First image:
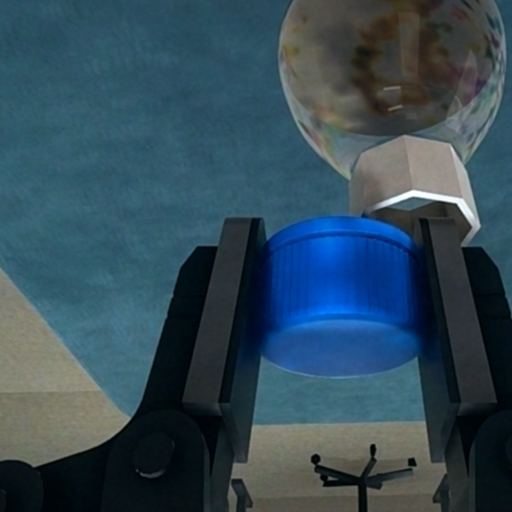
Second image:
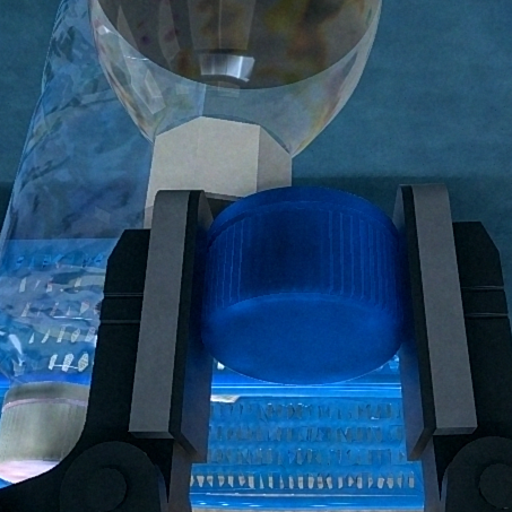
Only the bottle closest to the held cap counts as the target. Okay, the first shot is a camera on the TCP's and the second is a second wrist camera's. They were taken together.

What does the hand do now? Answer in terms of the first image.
Swing the held cap's rear end 4 degrees toward the viewer, pivoting on its leading end. Shift the held cap 15.0 mm to the right and 1.3 mm toward the viewer. Then slide it straight on.
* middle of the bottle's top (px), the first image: (414, 232)
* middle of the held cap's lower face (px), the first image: (339, 260)
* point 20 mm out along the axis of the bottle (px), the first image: (428, 327)
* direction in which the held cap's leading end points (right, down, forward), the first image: [-0.01, -0.77, 0.64]
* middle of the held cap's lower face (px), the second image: (302, 246)
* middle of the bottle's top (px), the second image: (215, 233)
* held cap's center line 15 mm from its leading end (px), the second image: (302, 329)
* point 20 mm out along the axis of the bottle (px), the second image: (205, 344)
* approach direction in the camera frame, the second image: [0.02, -0.86, 0.51]
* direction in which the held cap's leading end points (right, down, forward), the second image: [0.01, -0.82, 0.57]
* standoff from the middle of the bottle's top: 4.2 mm
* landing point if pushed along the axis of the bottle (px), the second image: (303, 224)
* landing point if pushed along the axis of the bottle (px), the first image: (339, 242)

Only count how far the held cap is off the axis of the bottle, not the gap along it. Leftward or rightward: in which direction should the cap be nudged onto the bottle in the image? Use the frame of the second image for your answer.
Leftward

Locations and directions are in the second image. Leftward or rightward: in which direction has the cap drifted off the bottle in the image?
Rightward
